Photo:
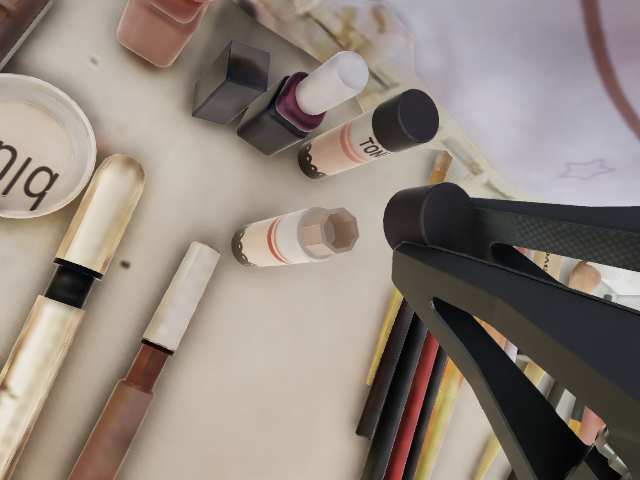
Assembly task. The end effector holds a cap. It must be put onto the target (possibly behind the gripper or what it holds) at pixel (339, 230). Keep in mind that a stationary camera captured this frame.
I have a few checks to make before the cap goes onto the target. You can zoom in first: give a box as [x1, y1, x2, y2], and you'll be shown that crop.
[260, 140, 460, 340]
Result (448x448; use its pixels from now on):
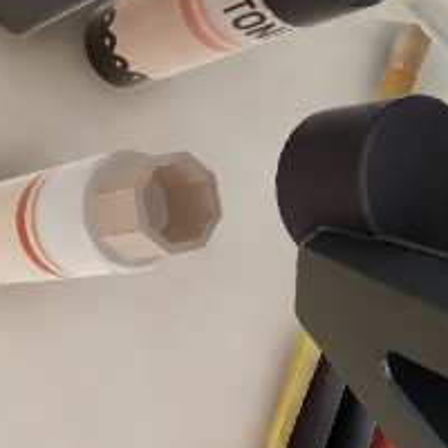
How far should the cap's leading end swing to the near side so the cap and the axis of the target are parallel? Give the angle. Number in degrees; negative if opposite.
1
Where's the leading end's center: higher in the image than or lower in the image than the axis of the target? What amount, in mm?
1.5 mm lower
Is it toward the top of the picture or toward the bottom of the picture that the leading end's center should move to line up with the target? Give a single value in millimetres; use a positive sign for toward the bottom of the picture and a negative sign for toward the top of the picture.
-1.5
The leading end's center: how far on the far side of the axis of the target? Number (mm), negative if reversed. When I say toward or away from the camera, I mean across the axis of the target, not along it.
5.3
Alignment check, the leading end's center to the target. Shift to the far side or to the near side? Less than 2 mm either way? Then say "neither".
Near side
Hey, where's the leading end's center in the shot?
[335, 187]
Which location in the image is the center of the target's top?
[179, 202]
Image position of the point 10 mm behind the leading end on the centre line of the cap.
[391, 183]
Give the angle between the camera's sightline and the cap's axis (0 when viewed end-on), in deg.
40
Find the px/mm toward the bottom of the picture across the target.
7.0
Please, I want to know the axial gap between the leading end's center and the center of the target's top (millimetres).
27.5
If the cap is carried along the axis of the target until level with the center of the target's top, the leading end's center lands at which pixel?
[210, 208]
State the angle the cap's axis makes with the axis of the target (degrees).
4
